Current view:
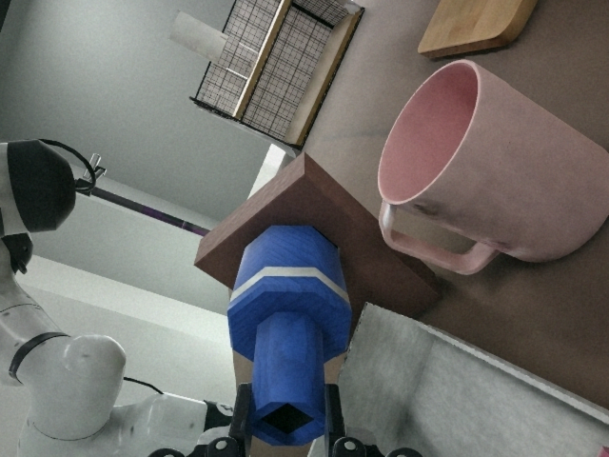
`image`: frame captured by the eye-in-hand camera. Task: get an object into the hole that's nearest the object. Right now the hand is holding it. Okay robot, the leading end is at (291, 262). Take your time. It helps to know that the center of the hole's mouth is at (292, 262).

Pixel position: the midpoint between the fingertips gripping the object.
(288, 400)
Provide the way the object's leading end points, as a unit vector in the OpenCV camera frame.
[-0.01, -0.56, 0.83]
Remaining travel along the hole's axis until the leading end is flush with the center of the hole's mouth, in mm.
3.4 mm
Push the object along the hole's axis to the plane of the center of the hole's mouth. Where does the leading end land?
(291, 259)
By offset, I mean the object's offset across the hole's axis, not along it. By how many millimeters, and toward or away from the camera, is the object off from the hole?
3.3 mm toward the camera.
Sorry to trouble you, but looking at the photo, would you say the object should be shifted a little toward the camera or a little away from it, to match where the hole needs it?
away
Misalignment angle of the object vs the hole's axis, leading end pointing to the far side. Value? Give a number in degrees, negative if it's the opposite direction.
5
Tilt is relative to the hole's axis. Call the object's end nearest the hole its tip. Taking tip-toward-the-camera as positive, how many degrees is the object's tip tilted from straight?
-5 degrees
